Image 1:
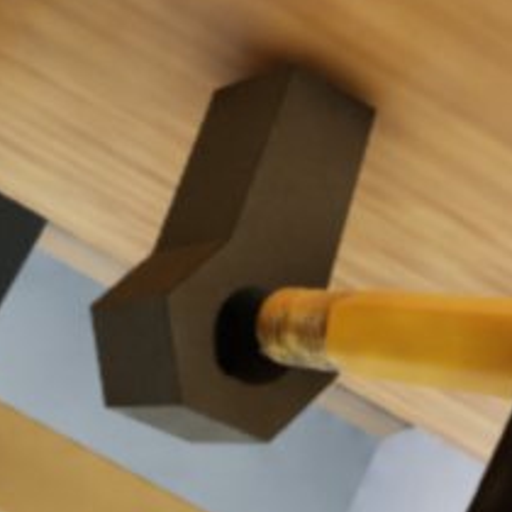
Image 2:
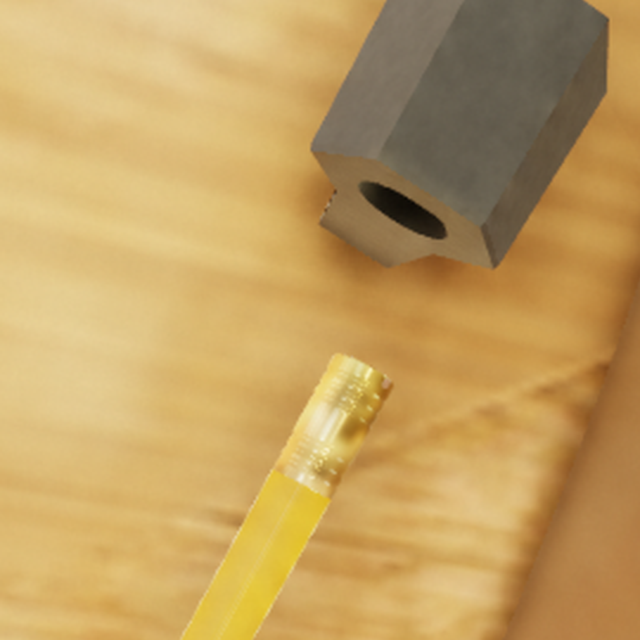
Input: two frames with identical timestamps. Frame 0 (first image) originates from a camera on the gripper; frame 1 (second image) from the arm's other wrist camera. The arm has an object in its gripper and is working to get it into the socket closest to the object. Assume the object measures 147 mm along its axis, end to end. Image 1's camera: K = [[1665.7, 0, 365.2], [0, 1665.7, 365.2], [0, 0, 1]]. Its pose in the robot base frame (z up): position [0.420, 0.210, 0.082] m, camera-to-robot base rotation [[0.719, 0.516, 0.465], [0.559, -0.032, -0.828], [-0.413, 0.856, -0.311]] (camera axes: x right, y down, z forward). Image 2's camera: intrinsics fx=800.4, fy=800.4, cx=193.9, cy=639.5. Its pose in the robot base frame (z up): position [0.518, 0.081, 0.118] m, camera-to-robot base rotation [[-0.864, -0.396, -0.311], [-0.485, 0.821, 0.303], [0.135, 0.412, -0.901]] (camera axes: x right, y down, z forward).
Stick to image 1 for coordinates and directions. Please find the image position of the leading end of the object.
(288, 327)

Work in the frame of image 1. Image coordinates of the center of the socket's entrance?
(255, 337)

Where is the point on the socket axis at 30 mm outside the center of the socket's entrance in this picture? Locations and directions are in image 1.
(425, 321)

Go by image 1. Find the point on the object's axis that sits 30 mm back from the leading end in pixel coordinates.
(465, 344)

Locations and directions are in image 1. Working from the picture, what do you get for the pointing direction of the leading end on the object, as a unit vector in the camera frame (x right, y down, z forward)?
[-0.51, -0.07, 0.86]

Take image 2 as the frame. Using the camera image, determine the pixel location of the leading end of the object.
(365, 371)

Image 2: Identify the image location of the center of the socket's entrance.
(403, 211)

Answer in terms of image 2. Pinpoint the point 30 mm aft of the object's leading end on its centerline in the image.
(229, 618)

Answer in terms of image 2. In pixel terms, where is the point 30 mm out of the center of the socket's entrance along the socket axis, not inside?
(252, 474)

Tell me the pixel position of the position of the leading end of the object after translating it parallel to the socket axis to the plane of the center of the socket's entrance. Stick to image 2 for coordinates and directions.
(447, 234)

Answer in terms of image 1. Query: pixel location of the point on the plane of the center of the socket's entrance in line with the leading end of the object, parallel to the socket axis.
(213, 334)

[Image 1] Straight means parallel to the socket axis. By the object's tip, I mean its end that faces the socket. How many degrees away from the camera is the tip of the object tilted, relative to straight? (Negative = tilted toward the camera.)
3.8°

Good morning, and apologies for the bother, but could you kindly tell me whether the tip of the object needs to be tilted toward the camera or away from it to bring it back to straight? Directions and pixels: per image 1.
Toward

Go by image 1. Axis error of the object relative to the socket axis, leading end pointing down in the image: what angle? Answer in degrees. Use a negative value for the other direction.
-5.3

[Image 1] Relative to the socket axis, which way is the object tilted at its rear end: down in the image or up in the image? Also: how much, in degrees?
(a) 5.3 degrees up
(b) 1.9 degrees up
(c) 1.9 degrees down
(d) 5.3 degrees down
d

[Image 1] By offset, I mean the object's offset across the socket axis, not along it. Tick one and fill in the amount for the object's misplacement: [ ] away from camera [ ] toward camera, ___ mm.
Toward camera, 5 mm

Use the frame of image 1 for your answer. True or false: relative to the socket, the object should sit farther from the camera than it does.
True

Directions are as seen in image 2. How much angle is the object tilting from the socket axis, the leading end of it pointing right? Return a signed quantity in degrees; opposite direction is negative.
-1.9

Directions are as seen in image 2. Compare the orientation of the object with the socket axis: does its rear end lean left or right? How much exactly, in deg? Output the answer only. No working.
right, 1.9 degrees

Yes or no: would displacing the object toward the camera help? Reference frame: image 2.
No

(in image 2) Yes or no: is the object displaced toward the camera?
Yes
